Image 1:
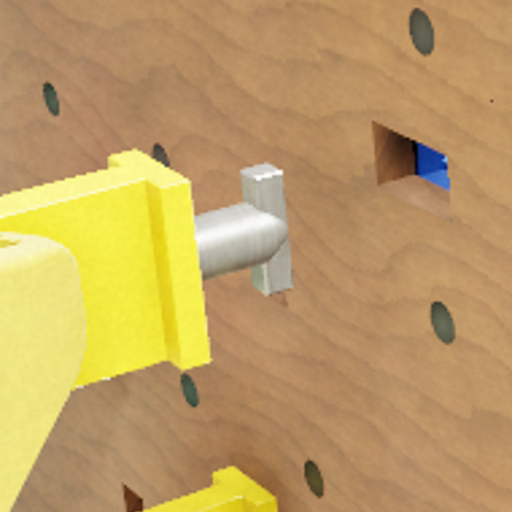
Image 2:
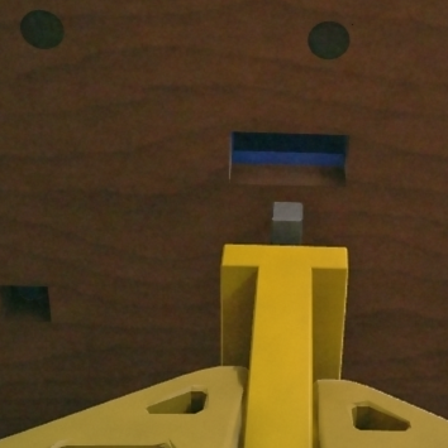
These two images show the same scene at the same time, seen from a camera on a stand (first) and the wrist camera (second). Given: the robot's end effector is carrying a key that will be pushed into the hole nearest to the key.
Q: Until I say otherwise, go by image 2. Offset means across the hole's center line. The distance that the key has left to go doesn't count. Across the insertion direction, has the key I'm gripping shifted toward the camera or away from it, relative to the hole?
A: It has shifted away from the camera.

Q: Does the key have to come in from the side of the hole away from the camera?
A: Yes

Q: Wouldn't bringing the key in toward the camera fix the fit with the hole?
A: Yes
